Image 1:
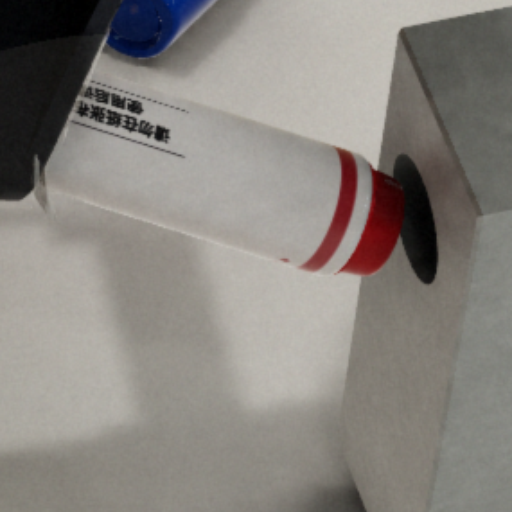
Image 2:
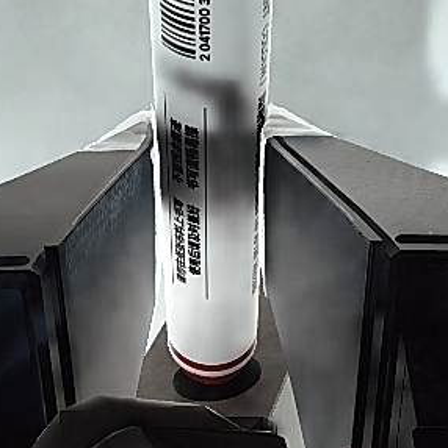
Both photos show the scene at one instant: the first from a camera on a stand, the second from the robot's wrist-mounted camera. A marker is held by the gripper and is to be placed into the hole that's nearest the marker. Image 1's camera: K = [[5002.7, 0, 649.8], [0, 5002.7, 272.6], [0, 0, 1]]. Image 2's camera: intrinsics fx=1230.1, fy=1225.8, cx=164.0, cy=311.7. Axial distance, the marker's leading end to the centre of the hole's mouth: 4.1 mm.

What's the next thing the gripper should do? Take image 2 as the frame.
Tilt the marker's tail end 5° left and 28° to the far side, pivoting on its leading end. Then slide it straight in.
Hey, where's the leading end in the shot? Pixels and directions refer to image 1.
[383, 226]
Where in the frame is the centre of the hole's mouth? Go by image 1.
[415, 219]
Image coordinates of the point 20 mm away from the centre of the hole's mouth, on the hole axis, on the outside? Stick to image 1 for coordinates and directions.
[257, 252]
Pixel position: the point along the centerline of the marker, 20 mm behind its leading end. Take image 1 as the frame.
[236, 180]
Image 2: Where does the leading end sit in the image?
[211, 357]
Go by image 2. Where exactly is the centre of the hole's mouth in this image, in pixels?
[216, 375]
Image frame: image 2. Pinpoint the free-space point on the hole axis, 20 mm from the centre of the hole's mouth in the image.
[198, 279]
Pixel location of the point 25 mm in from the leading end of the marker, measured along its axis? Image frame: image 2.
[211, 278]
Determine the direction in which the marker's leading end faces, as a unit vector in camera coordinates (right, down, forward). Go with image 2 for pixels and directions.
[0.03, 0.54, 0.84]
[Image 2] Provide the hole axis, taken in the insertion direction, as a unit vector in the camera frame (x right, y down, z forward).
[0.18, 0.86, 0.48]
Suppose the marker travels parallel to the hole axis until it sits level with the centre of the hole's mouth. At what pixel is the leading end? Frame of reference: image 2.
[215, 376]
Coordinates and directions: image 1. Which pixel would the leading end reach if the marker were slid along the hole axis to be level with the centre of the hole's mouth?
[415, 219]
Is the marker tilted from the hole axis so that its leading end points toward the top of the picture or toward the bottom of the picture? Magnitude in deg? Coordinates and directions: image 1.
27° down
